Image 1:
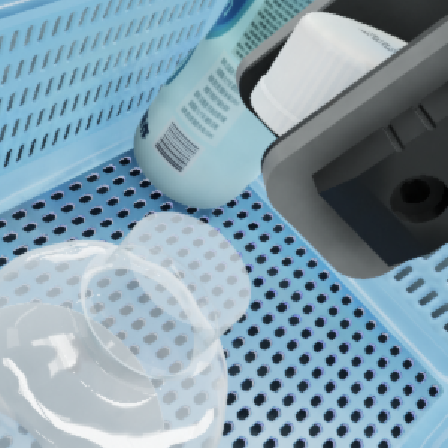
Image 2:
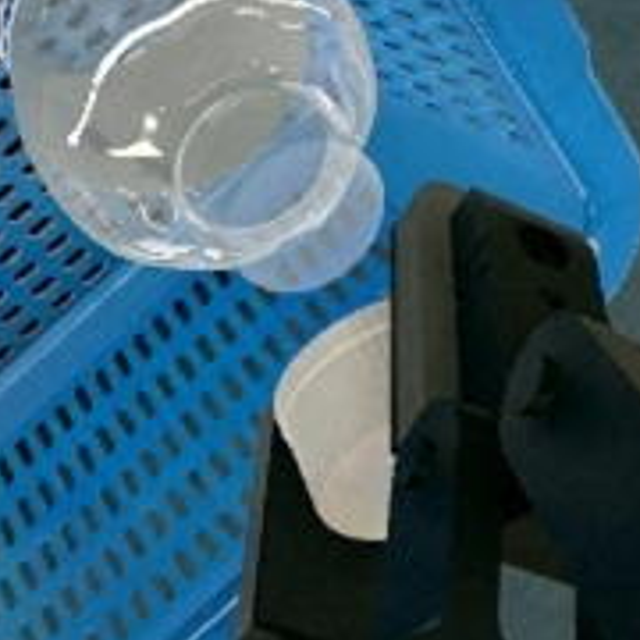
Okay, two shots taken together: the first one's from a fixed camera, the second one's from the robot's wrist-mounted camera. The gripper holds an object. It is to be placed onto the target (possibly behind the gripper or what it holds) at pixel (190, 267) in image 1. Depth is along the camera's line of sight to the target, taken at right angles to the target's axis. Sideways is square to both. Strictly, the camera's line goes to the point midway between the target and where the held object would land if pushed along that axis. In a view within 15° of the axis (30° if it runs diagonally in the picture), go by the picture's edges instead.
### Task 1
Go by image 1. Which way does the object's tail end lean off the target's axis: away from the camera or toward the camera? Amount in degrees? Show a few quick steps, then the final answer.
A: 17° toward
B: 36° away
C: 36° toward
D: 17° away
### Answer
If it were straight, the object would be seen about 57° from end-on
It's seen about 74° from end-on
Its tail end leans 74 - 57 = 17° away from the camera, so its leading end points toward the camera
So: D
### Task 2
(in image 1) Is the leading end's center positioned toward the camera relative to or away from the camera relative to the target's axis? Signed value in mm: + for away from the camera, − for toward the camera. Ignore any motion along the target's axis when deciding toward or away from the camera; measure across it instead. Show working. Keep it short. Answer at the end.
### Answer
Image 1: leading end at (342, 141), target at (190, 267)
Image 2: leading end at (395, 370), target at (307, 218)
Let g be the gap along the axis, d the offset away from image 1's camera, and s the offset to the right in image 1
s ≈ 3.6 mm
In image 1 it looks 29.8 mm out along the axis: 0.71 g + 0.71 d - 0.01 s = 29.8
In image 2 it looks -4.1 mm across the axis (right is positive): -0.99 d - 0.16 s = -4.1
Solving: g = 38.5 mm, d = 3.6 mm
So: 3.6
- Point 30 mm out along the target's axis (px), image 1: (282, 169)
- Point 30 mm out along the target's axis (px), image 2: (400, 324)
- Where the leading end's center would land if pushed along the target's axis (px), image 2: (275, 224)
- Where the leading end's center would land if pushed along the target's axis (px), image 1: (214, 271)
